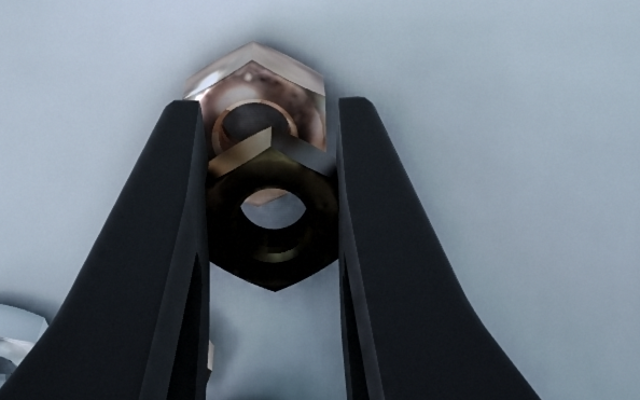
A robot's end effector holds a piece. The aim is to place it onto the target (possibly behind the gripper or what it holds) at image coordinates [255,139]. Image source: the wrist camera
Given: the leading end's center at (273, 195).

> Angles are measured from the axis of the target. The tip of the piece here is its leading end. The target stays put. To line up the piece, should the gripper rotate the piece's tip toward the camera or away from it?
Rotate the tip 4° toward the camera.
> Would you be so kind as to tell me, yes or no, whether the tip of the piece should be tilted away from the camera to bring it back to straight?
No
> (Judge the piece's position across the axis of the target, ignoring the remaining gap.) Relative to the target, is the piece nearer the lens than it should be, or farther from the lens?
Farther
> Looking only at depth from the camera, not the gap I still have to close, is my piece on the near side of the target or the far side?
It's on the far side.
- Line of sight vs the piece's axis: 25°
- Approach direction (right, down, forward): [-0.02, -0.39, 0.92]
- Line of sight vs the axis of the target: 26°
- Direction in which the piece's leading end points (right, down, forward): [-0.01, -0.33, 0.94]
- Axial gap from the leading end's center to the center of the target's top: 2.6 mm
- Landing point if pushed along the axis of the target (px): (273, 184)
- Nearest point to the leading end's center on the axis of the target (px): (255, 149)
